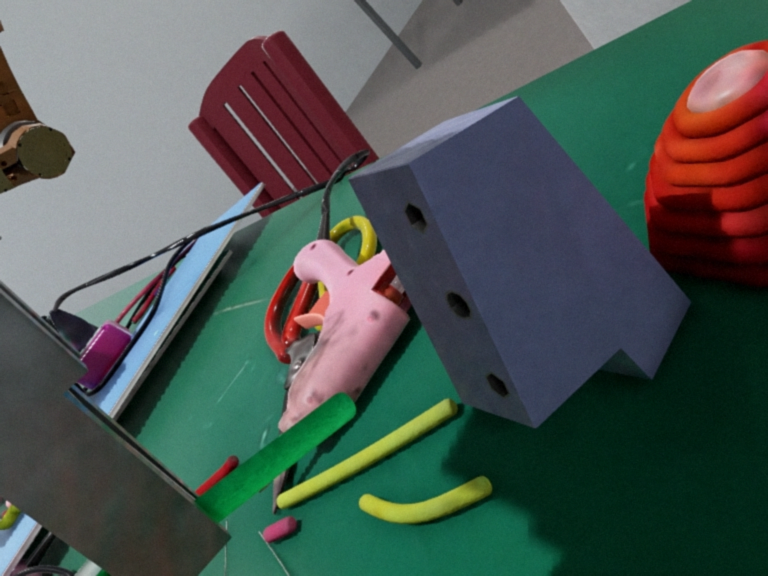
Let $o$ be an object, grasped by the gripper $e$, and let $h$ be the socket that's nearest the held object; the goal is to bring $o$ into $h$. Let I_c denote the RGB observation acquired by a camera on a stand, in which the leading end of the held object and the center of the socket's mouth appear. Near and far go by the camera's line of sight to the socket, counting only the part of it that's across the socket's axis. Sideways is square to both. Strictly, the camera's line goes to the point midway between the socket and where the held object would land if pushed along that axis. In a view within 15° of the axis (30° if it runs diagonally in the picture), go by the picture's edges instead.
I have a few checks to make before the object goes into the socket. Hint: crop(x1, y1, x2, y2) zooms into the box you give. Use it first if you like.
crop(190, 230, 510, 550)
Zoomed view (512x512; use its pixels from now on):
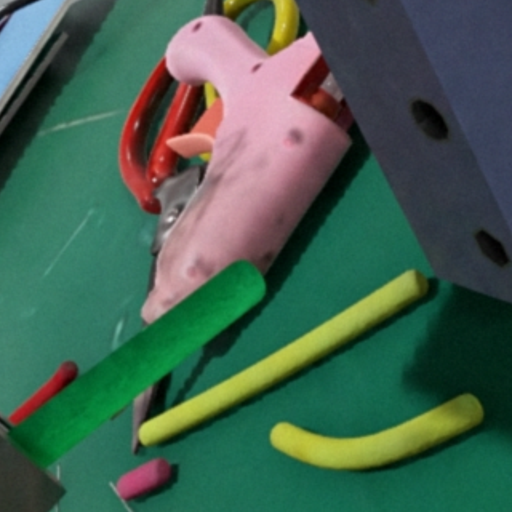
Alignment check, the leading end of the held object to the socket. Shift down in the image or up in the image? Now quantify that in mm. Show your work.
Leading end at (256, 273), socket at (429, 120)
Gap along the axis ≈ 34.5 mm
Pushed straight in, it lands at (436, 132)
Its miss has a component of 13.9 px down in the image
Scale that way ≈ 6.8 px/mm
Offset = 13.9 / 6.8 = 2.0 mm
Answer: 2.0 mm up
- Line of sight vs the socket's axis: 62°
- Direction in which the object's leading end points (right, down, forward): [0.75, -0.53, 0.41]
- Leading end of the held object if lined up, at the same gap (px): (248, 259)
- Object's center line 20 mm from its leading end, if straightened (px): (133, 368)
